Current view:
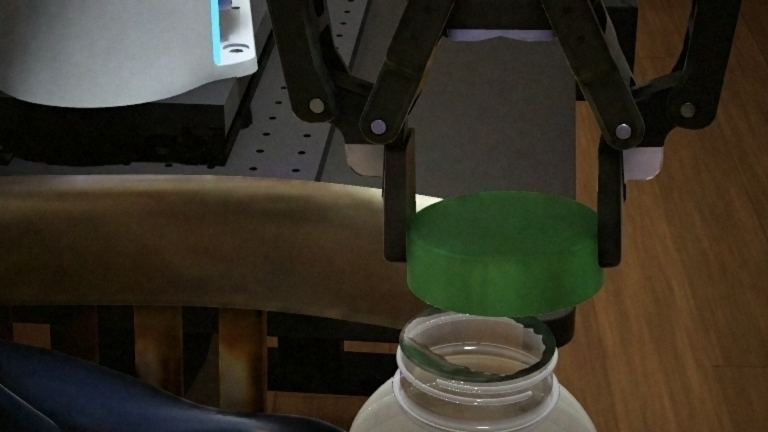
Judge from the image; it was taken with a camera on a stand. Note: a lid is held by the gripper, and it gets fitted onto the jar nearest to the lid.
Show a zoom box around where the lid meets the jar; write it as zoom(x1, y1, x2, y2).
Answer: zoom(310, 52, 690, 432)
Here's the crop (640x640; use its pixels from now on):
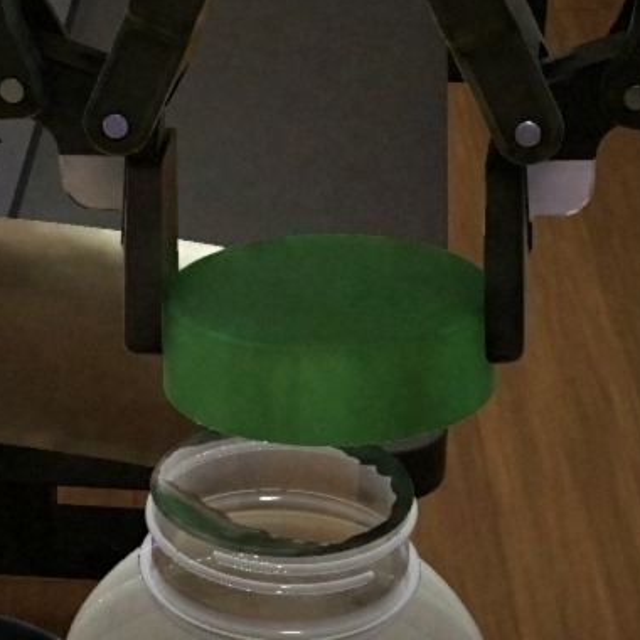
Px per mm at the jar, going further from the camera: 2.8
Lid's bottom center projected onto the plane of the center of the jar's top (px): (325, 470)
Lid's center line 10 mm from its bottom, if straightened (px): (331, 332)
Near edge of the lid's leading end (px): (327, 447)
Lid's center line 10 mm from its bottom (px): (328, 329)
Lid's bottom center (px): (329, 381)
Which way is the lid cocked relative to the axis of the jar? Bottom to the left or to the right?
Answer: Right
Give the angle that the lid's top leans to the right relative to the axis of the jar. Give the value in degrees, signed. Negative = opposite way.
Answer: -2.9
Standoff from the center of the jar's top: 19 mm
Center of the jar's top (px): (281, 483)
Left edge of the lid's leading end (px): (163, 382)
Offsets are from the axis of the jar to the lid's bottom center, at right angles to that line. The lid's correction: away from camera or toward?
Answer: Toward the camera.
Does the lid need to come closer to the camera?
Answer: Yes.
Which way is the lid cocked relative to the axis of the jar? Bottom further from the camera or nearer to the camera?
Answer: Nearer
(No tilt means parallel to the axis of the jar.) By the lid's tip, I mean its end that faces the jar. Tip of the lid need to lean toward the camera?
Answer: No
